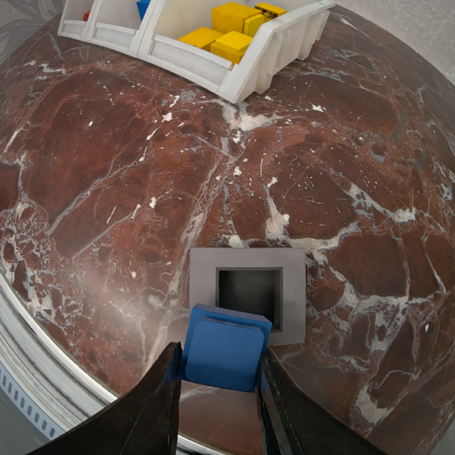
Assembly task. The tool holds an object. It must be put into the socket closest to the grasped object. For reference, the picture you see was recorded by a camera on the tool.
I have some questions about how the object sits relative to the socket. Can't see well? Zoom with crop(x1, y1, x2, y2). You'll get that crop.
crop(140, 200, 360, 420)
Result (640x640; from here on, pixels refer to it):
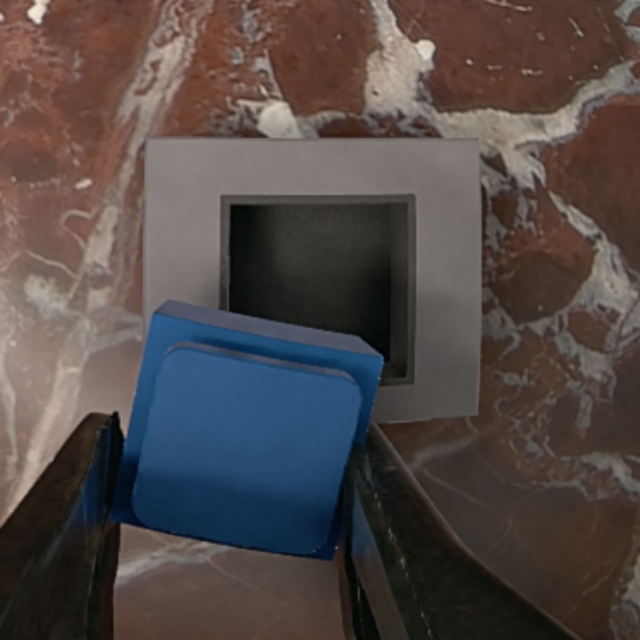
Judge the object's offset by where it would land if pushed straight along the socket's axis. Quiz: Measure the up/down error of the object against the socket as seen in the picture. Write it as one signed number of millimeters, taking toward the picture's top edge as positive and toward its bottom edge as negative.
-18.3 mm
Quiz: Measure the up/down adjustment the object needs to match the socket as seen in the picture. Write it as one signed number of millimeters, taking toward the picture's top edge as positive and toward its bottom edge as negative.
+18.3 mm
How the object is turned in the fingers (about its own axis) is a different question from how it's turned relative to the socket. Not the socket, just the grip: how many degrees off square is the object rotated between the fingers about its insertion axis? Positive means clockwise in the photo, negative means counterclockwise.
12°
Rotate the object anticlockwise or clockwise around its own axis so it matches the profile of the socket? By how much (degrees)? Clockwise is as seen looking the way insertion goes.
Anticlockwise, 11 deg
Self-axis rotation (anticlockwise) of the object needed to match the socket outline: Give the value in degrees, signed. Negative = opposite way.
11
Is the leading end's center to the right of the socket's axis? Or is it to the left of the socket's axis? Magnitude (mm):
Left, 13.9 mm
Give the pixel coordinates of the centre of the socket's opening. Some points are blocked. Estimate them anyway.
(319, 293)
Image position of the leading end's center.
(243, 411)
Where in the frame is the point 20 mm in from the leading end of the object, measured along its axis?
(244, 448)
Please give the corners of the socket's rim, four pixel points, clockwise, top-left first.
(228, 202), (408, 201), (406, 377), (227, 382)
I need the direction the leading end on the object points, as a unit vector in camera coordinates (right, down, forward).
[-0.03, 0.24, 0.97]
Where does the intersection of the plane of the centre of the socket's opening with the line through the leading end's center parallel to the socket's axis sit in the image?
(242, 391)
